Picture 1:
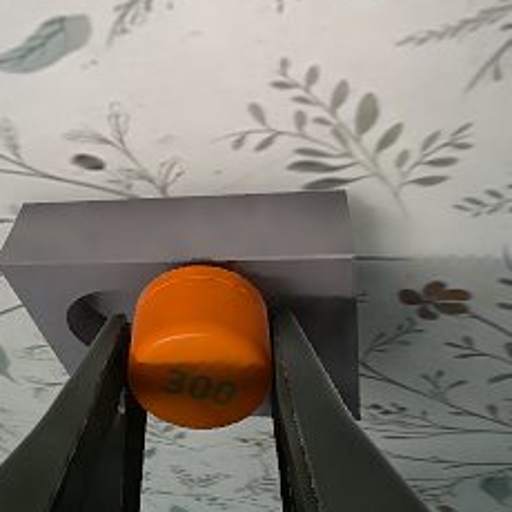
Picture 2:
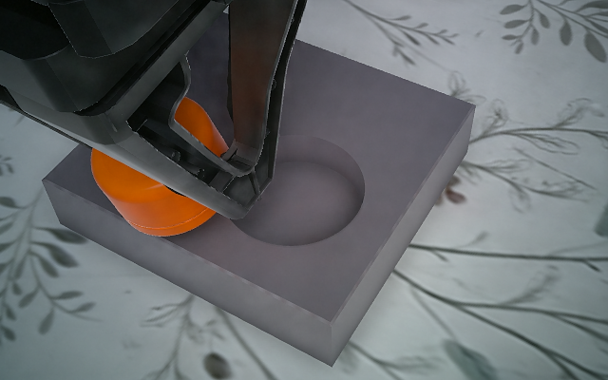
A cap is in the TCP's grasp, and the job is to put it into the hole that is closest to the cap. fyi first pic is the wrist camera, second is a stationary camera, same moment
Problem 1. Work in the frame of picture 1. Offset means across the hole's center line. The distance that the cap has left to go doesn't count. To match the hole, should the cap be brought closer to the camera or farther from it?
Farther
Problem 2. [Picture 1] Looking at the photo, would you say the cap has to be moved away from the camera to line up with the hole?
Yes
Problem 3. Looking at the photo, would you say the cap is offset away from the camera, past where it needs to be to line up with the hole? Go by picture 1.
No
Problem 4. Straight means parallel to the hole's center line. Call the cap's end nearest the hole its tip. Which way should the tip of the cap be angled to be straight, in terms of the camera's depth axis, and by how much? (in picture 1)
Toward the camera, 14°
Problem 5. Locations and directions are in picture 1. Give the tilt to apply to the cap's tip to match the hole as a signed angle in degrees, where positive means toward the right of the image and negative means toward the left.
+3°
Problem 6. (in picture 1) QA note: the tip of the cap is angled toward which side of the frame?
Left
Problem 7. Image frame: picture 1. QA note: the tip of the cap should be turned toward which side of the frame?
Right
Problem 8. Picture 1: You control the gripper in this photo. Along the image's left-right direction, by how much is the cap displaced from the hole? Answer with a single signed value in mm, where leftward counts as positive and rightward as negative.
-16 mm
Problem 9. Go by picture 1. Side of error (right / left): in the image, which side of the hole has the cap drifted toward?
Right
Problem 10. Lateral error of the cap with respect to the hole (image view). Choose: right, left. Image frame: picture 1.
Right
